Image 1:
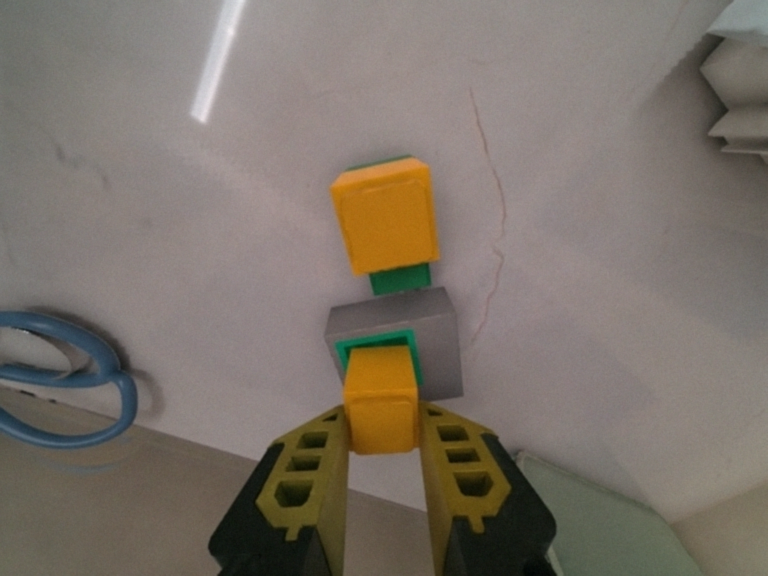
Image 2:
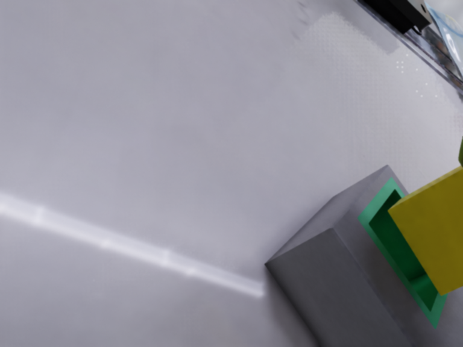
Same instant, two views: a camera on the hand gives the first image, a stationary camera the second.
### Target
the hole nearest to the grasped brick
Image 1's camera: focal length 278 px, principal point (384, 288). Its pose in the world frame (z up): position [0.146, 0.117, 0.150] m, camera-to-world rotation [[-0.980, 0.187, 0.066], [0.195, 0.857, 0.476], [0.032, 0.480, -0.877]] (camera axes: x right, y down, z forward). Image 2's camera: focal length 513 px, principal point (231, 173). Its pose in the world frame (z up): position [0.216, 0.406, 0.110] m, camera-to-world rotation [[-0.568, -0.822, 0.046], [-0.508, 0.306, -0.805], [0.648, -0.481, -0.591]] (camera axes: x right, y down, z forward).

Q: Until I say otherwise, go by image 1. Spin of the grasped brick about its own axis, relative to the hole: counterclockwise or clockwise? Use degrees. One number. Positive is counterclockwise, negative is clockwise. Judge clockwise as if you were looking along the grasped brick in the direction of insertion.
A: -8

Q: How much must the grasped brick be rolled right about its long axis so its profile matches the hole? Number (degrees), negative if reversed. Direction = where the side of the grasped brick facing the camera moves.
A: -8

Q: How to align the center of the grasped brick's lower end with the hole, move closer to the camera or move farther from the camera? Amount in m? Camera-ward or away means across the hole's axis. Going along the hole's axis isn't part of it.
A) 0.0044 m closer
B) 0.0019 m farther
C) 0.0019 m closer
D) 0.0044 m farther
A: C

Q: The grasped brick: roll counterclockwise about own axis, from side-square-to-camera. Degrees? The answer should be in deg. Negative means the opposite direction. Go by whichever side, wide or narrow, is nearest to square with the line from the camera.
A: 3

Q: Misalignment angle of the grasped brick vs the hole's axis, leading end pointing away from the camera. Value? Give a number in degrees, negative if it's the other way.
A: 12
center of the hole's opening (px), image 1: (381, 364)
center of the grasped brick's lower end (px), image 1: (381, 371)
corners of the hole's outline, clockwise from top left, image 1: (343, 346), (406, 335), (415, 381), (358, 390)
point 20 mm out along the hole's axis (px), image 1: (382, 392)
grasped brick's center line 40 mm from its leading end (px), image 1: (382, 424)
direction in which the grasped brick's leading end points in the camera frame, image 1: [-0.01, -0.28, 0.96]
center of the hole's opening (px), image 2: (411, 245)
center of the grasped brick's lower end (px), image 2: (418, 243)
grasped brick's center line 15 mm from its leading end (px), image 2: (458, 223)
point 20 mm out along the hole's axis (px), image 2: (461, 221)
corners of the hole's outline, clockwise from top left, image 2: (394, 188), (448, 264), (430, 312), (368, 223)
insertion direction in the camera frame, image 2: [-0.65, 0.48, 0.59]
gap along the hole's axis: 0.0037 m
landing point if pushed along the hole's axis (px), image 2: (409, 247)
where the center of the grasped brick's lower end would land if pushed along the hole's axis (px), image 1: (381, 367)
